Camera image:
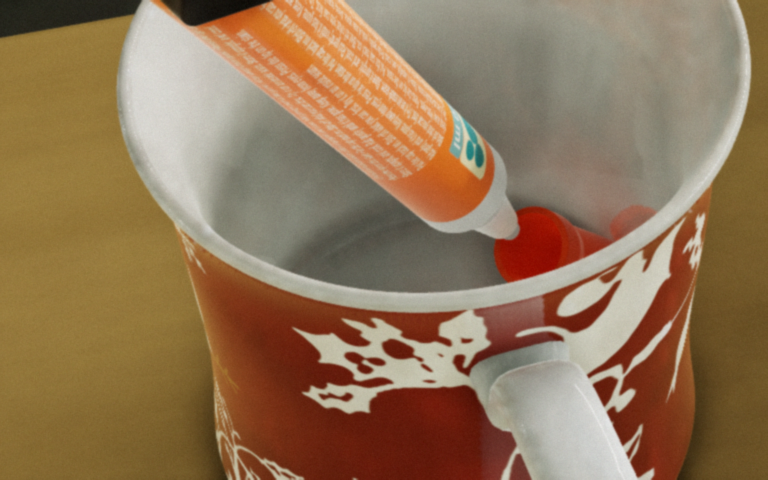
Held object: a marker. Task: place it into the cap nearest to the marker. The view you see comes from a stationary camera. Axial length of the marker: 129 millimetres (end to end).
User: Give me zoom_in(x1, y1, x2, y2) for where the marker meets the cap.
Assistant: zoom_in(380, 120, 620, 360)
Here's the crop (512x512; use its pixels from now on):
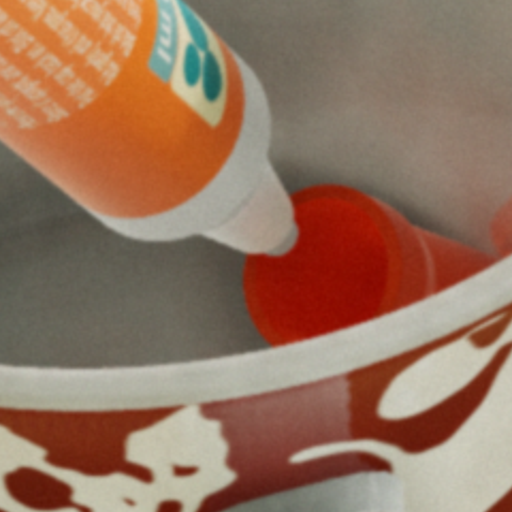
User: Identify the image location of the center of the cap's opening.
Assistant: (320, 273)
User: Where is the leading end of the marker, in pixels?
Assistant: (280, 238)
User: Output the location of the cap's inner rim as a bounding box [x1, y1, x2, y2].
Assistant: [255, 199, 387, 347]
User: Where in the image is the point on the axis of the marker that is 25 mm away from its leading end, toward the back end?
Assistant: (169, 139)
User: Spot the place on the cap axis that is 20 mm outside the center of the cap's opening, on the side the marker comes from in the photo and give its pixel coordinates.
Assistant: (198, 238)
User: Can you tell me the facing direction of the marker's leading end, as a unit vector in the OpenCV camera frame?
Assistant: [0.42, 0.30, 0.86]
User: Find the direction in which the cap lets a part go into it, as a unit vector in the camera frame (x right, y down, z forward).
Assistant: [0.57, 0.14, 0.81]
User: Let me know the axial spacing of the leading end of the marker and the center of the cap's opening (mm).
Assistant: 4.2
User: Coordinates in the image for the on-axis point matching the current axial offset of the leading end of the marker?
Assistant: (296, 266)
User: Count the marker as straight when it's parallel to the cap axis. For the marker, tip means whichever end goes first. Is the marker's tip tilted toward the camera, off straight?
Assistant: No.
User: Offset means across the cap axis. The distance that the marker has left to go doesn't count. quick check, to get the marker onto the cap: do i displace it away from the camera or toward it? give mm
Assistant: toward the camera, 2.2 mm
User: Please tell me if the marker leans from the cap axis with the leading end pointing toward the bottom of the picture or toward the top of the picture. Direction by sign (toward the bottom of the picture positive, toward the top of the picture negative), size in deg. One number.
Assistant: 11
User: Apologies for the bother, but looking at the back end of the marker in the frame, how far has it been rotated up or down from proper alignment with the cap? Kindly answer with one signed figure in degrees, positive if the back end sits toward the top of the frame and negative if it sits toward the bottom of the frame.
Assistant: +11°
